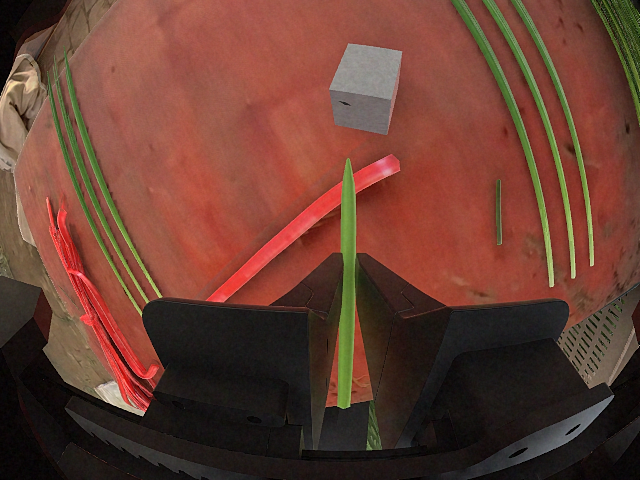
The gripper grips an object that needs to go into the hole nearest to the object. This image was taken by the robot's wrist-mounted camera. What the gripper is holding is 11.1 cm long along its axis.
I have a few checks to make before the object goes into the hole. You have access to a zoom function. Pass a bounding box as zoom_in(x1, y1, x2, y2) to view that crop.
zoom_in(270, 80, 420, 230)
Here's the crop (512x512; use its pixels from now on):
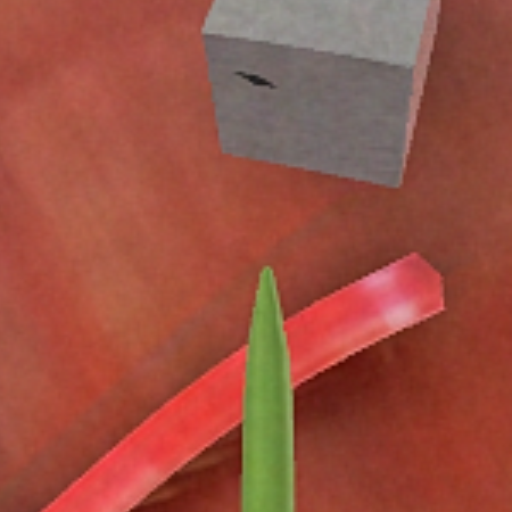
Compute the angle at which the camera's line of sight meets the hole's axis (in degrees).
50.9
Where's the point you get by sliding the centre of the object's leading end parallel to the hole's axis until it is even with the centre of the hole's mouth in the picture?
[310, 124]
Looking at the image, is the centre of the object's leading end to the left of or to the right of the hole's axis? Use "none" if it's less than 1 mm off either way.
Right
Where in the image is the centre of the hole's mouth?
[256, 80]
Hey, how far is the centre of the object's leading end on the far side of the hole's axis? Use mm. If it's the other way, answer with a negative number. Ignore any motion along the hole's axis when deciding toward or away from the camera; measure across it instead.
+6.2
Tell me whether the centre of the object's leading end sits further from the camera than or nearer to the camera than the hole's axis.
Further
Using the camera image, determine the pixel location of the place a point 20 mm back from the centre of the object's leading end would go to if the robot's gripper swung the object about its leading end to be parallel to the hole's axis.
[226, 398]
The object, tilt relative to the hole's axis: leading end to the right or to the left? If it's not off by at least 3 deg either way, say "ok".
Left
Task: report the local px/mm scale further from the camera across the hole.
4.3
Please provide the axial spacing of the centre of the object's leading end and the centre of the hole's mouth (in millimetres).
25.9
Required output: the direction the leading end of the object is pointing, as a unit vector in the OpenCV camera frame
[0.03, -0.98, 0.20]
